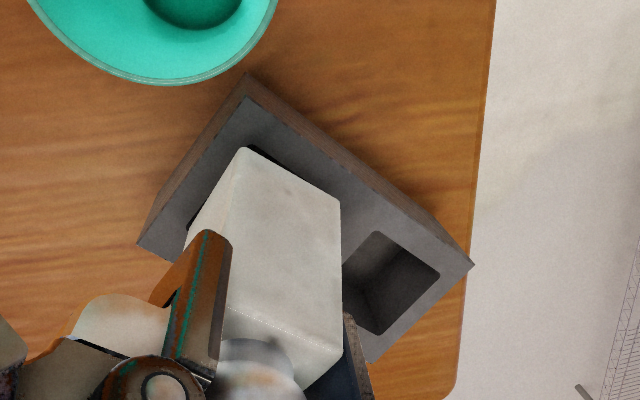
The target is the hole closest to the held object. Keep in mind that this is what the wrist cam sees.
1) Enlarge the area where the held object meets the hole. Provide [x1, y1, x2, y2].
[80, 20, 460, 400]
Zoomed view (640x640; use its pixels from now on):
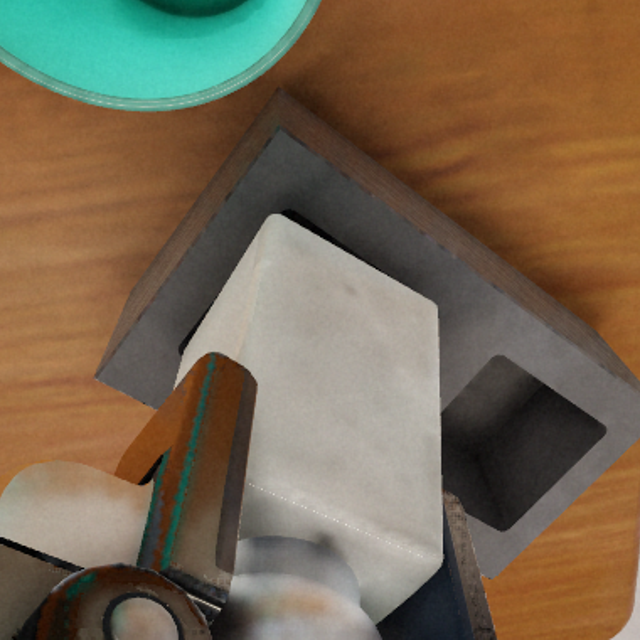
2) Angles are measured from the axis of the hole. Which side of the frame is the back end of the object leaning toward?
Left
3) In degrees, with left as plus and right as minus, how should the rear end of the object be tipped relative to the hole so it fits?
-7°
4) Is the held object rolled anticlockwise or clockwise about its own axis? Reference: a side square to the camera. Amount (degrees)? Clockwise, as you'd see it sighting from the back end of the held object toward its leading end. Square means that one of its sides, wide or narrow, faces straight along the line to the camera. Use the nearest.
Clockwise, 24°
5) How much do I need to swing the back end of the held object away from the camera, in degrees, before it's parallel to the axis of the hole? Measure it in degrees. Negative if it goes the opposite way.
-4
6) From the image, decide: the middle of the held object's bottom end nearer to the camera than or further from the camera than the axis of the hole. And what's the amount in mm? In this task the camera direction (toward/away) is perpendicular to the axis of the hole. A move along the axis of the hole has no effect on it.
Nearer, 2.3 mm
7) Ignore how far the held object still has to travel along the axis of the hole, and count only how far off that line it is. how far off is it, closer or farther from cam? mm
closer, 2.3 mm
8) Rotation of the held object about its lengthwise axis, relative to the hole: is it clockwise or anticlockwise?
Anticlockwise
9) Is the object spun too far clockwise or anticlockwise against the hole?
anticlockwise
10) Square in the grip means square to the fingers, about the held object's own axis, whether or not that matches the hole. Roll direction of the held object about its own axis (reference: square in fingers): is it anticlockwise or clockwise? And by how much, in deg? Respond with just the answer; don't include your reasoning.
Anticlockwise, 6°
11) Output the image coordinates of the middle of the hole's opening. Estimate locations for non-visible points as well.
[308, 331]
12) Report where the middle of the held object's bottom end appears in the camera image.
[310, 329]
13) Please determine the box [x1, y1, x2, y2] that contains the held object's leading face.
[181, 207, 441, 430]
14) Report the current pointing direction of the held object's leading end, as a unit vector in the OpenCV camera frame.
[-0.05, -0.50, 0.87]
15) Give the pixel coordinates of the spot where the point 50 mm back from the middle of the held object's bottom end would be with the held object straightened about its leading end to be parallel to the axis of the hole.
[328, 521]
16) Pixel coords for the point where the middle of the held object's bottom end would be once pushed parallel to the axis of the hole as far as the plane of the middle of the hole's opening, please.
[309, 320]
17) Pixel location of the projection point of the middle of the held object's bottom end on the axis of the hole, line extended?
[309, 341]
